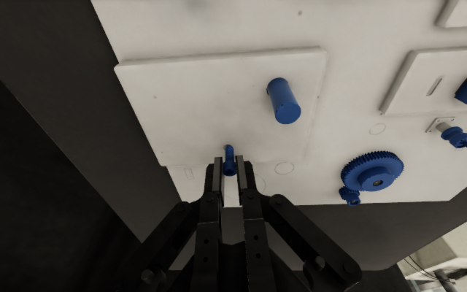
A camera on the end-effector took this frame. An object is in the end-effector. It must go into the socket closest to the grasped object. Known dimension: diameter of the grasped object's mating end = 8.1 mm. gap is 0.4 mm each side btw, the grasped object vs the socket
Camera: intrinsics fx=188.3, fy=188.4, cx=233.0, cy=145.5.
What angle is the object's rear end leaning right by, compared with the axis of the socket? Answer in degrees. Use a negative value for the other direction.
1

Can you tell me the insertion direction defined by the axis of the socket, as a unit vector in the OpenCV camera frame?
[0.01, -0.67, 0.74]

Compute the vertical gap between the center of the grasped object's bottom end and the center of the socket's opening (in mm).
3 mm

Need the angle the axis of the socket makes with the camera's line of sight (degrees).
43°

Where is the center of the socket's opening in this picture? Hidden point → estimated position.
(227, 148)

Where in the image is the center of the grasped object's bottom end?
(229, 148)

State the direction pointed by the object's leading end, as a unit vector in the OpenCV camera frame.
[-0.02, -0.70, 0.72]

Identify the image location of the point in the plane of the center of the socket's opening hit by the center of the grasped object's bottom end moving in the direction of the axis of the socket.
(229, 146)

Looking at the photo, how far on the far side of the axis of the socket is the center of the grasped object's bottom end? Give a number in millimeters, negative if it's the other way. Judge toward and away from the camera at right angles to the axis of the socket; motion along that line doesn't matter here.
-2
